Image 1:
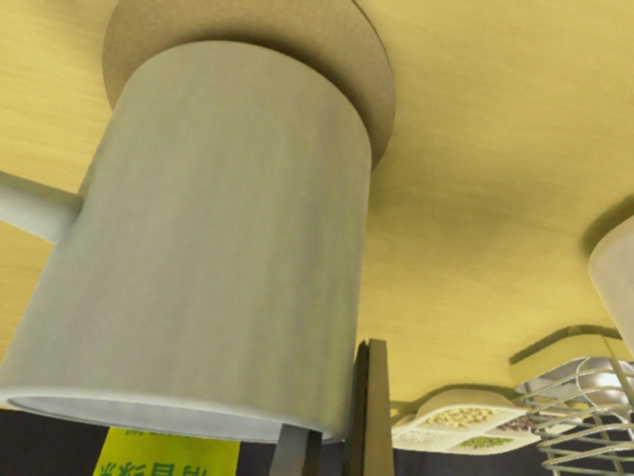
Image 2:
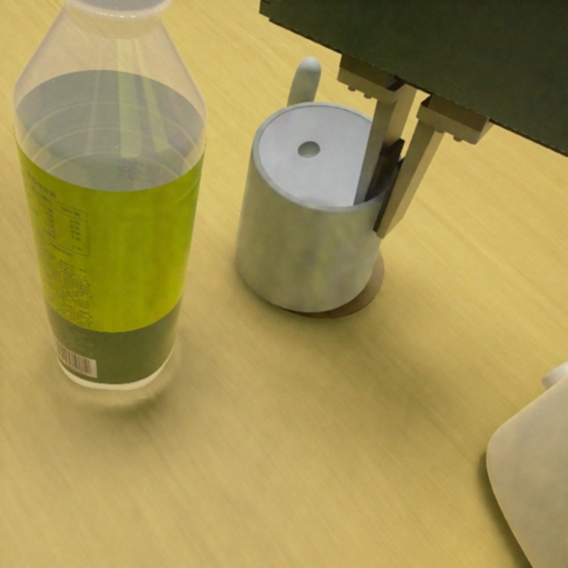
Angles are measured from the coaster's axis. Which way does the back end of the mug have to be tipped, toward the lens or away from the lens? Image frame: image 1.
Toward the lens
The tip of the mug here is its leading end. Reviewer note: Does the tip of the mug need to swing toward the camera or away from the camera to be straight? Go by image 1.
The tip needs to swing 8.3° away from the camera.
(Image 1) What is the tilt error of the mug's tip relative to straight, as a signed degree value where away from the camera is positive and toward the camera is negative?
-8.3°
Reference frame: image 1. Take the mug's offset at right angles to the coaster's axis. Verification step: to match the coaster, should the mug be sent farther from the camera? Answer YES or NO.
NO
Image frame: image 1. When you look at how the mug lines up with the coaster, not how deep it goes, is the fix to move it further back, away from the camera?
No
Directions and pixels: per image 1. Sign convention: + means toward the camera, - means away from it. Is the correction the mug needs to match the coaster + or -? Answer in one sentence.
The correction is +.
